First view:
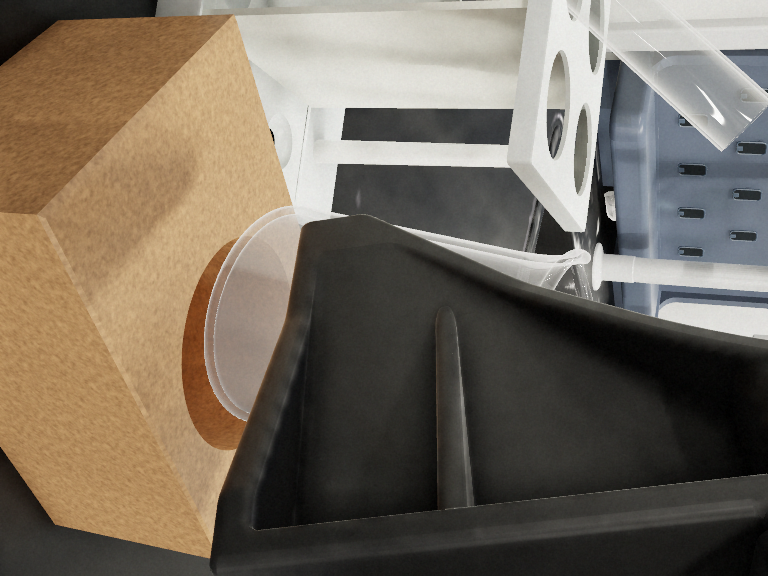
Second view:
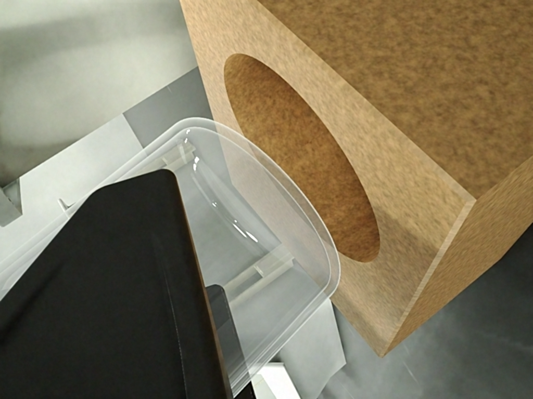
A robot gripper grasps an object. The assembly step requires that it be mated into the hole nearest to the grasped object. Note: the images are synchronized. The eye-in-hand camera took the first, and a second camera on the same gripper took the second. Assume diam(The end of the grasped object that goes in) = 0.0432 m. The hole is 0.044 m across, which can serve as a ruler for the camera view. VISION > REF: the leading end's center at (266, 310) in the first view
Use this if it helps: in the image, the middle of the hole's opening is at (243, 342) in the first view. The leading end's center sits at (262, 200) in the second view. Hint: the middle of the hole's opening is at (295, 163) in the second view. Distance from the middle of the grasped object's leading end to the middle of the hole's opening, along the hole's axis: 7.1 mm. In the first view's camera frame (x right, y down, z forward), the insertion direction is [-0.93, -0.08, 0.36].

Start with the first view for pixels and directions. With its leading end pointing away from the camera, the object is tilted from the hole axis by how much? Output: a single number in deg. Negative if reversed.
4.1
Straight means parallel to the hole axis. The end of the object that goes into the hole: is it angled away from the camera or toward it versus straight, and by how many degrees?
Away from the camera, 4.1°
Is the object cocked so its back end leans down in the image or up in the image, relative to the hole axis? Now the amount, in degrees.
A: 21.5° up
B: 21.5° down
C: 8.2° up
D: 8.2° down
D
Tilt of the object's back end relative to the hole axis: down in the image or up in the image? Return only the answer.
Down
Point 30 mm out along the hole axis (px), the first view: (378, 358)
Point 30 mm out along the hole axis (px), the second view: (155, 261)
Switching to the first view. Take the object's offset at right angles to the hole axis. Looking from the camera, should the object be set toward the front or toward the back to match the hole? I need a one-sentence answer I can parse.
It should be set toward the back.
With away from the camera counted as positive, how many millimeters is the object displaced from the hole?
-5 mm
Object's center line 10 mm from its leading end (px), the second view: (225, 235)
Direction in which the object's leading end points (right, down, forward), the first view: [-0.88, -0.21, 0.43]
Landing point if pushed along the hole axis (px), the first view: (234, 307)
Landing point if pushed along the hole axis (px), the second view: (291, 180)
